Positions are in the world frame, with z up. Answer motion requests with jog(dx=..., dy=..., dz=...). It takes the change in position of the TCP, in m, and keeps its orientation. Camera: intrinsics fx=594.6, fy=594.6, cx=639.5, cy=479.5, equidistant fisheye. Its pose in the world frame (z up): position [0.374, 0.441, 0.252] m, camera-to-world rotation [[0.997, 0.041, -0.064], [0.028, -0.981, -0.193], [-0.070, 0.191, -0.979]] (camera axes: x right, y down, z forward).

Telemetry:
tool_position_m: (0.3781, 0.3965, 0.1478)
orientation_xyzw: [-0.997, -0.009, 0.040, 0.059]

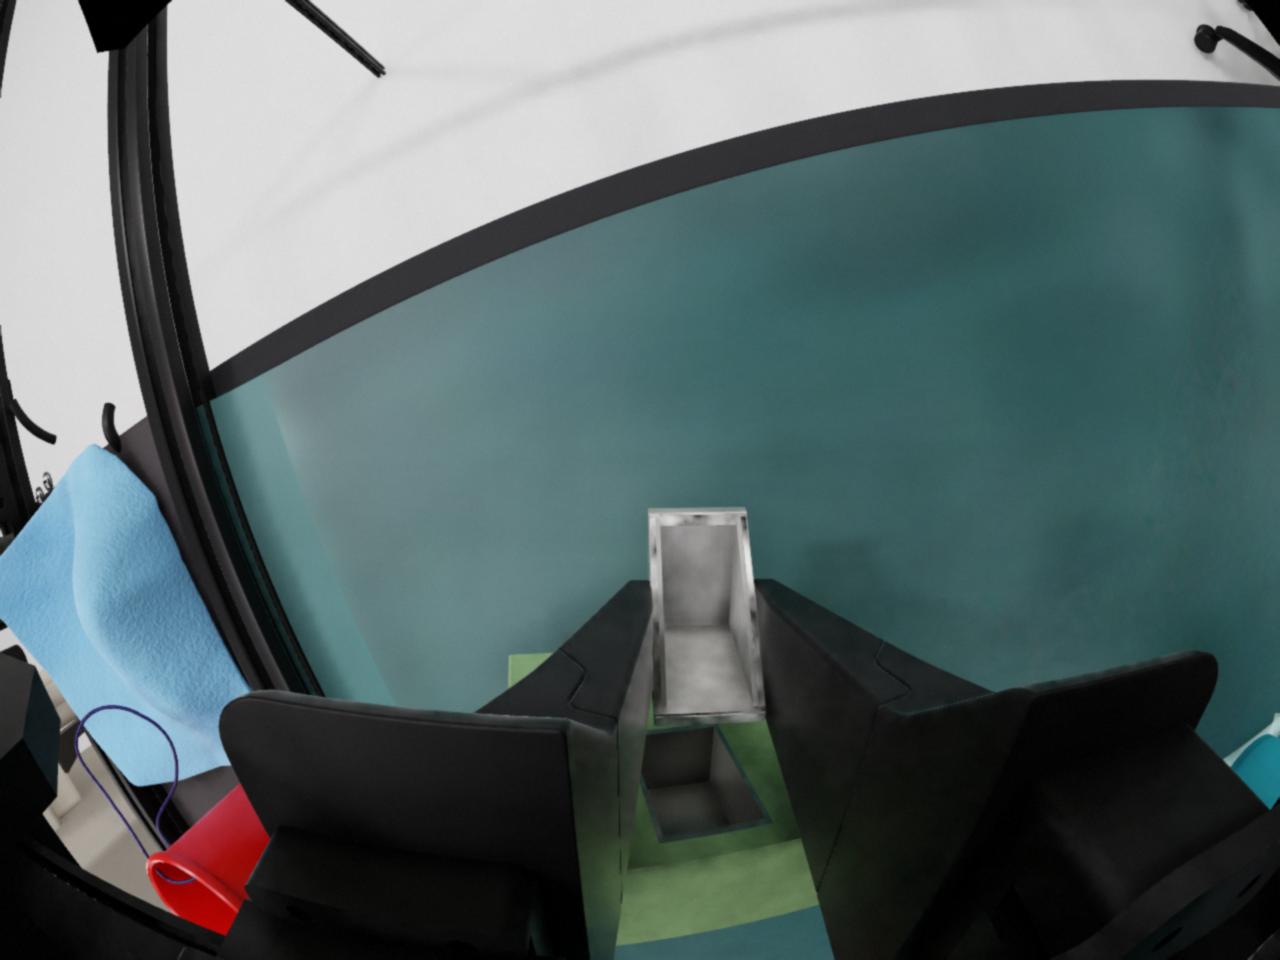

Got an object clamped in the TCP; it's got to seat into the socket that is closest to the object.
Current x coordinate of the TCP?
0.3781 m
